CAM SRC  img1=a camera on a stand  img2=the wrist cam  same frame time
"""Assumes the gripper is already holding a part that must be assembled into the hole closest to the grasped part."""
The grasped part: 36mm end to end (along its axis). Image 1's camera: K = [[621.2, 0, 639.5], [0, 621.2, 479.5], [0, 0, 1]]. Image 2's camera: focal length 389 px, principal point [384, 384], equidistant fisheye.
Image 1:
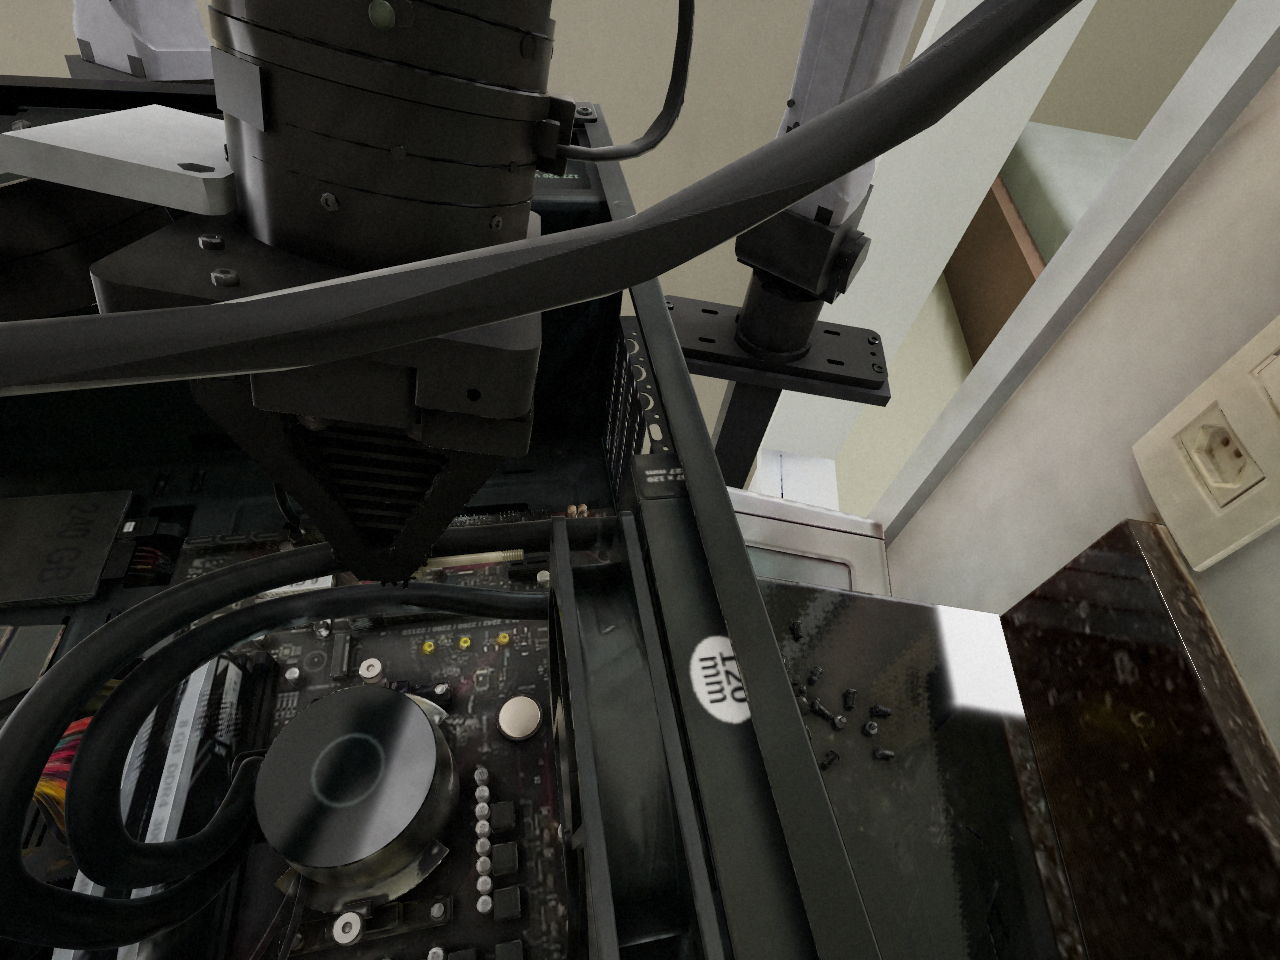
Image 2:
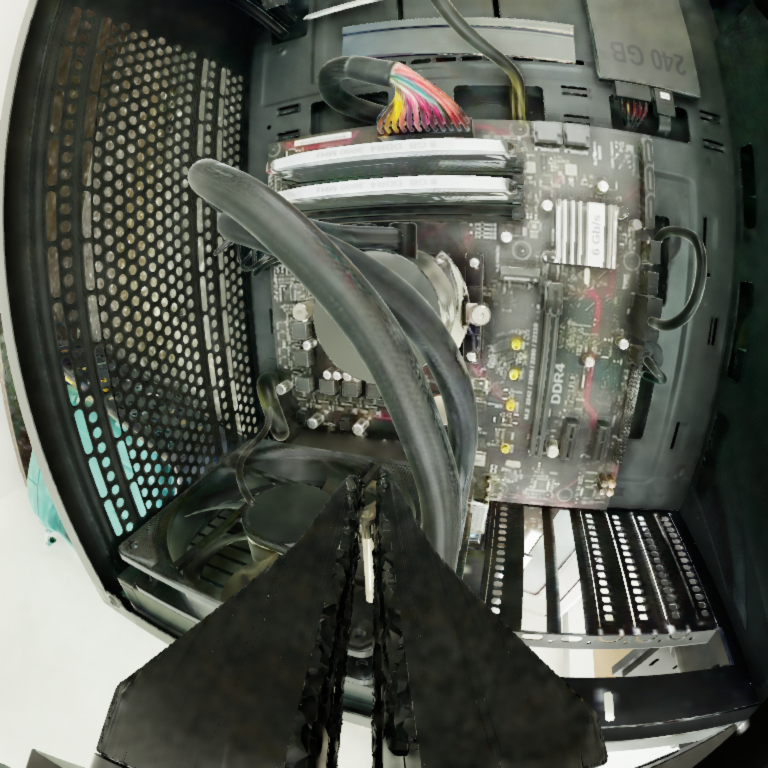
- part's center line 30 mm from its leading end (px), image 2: [367, 531]
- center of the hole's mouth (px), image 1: [552, 541]
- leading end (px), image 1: [523, 554]
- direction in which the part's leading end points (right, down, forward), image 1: [0.98, -0.08, 0.20]
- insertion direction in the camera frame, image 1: [0.98, -0.07, 0.20]
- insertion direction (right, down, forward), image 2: [0.01, 0.95, 0.32]
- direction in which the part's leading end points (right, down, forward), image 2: [0.02, 0.95, 0.32]
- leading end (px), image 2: [371, 599]
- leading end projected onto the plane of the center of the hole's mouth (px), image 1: [552, 551]

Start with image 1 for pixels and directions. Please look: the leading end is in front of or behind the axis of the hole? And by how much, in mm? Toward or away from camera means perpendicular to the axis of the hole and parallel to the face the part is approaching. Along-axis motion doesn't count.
behind, 8.1 mm

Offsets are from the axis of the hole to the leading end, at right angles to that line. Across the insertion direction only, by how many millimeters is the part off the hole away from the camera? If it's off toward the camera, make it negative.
+8.1 mm

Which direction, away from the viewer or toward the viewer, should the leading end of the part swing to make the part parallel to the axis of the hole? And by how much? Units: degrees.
0 deg

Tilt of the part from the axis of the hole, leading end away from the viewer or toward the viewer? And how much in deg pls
0 deg
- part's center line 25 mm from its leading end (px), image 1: [441, 562]
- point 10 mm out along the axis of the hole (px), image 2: [357, 615]
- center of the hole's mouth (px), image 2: [358, 633]
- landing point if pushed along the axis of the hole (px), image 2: [372, 615]

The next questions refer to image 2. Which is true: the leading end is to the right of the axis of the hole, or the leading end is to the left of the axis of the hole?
right

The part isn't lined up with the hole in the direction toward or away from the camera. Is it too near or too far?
Too far

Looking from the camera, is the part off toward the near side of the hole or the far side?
Far side
